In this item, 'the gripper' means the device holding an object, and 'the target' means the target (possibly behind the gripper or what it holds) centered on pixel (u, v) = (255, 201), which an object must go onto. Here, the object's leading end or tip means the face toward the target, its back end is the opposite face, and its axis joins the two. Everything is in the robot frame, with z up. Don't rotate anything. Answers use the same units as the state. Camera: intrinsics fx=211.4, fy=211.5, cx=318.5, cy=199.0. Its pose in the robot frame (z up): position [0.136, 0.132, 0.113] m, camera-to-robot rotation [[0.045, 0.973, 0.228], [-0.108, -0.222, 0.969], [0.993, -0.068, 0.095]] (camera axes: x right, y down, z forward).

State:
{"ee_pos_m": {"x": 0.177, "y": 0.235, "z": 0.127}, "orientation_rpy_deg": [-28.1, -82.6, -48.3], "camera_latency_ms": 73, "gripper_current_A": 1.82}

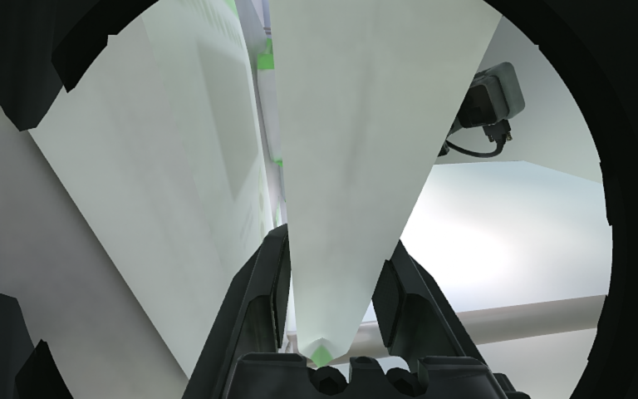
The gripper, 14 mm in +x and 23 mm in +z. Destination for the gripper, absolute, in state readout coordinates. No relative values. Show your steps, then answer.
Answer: Now at {"x": 0.177, "y": 0.235, "z": 0.127}
Move by {"x": 0.014, "y": 0.000, "z": 0.023}
x: 0.177 + 0.014 = 0.191
y: 0.235 + 0.000 = 0.235
z: 0.127 + 0.023 = 0.150
So: {"x": 0.191, "y": 0.235, "z": 0.150}
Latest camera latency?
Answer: 73 ms
